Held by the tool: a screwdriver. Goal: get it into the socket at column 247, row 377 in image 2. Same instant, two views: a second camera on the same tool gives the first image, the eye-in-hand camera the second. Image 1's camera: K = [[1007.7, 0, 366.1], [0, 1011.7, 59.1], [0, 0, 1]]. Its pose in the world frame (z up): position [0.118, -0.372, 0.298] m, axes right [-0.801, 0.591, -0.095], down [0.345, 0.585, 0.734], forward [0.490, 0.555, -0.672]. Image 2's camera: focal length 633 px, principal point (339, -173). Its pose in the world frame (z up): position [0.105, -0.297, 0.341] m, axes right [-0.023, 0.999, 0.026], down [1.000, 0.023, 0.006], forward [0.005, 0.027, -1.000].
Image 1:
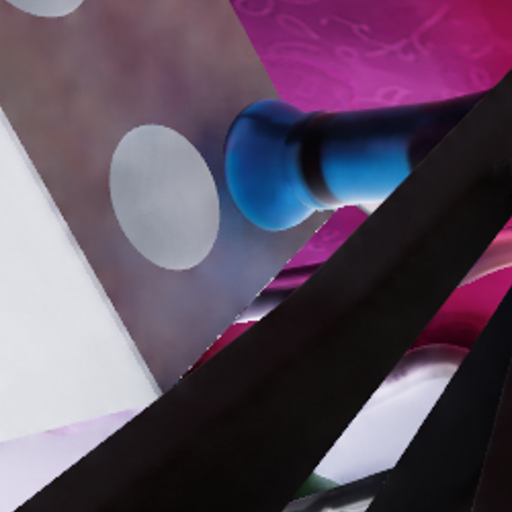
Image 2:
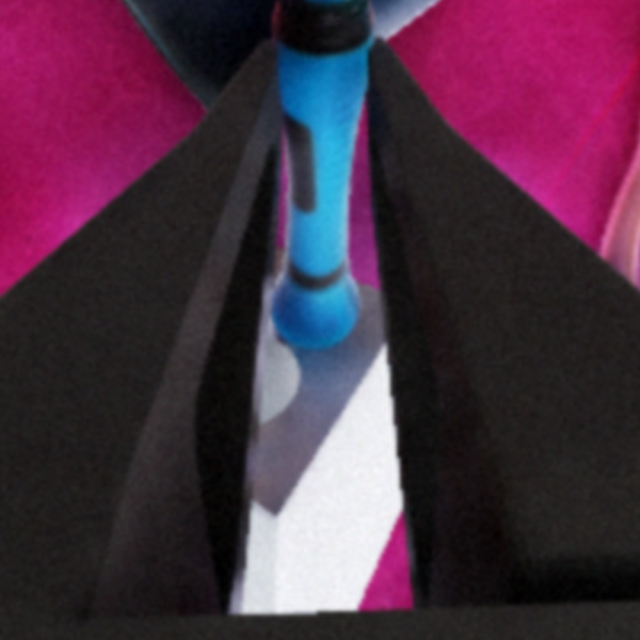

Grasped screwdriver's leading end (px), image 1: (269, 164)
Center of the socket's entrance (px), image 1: (167, 195)
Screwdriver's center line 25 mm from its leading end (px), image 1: (413, 151)
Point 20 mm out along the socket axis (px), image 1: (291, 146)
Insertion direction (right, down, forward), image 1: [-0.80, 0.34, 0.49]
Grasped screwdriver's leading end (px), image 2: (314, 306)
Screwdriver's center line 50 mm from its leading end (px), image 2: (321, 89)
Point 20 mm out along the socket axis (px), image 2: (250, 265)
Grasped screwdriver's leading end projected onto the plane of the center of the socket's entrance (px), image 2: (314, 328)
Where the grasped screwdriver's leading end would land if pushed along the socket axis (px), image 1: (245, 174)
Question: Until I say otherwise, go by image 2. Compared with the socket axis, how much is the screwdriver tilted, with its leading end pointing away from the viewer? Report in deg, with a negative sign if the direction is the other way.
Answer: 16
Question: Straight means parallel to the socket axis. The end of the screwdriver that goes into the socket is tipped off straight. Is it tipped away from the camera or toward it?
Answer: away
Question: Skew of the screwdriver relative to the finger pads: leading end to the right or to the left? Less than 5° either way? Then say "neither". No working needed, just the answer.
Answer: neither
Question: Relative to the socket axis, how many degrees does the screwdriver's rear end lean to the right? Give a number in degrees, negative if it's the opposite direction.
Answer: 0
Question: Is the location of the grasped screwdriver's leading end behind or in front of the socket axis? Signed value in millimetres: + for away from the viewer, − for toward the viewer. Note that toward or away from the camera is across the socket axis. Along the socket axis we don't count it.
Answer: 10
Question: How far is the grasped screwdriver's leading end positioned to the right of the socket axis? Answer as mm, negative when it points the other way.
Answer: 12
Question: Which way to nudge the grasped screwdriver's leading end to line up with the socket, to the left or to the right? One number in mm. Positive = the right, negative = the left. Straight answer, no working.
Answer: -12
